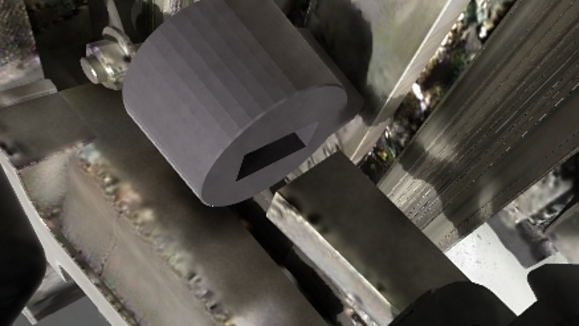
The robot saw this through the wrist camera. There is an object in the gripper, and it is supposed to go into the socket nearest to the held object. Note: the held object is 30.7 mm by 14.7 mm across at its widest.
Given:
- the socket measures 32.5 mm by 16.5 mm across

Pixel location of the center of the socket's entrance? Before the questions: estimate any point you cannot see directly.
(278, 150)

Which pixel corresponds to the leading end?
(303, 181)

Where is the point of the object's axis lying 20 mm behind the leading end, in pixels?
(346, 223)

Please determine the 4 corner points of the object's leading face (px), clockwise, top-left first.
(275, 191), (340, 148), (326, 172), (264, 215)

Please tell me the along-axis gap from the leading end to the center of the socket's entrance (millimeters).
15 mm

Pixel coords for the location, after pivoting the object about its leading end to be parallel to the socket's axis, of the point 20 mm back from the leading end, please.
(341, 227)

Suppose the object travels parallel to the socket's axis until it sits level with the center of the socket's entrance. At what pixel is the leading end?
(274, 145)

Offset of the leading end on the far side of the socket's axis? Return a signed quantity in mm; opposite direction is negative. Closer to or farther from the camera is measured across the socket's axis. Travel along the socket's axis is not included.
-6

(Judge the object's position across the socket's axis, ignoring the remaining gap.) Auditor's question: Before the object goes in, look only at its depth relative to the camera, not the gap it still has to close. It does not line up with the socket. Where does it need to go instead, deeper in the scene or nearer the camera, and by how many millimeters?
Deeper in the scene, 6 mm

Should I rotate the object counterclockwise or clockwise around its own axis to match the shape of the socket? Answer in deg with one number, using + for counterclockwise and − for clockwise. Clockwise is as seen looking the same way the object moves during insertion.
2

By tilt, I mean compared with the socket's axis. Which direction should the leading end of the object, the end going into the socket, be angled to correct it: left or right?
right

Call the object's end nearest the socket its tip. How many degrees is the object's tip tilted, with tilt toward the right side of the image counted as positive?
-6°

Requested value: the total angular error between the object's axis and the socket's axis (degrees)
6 degrees
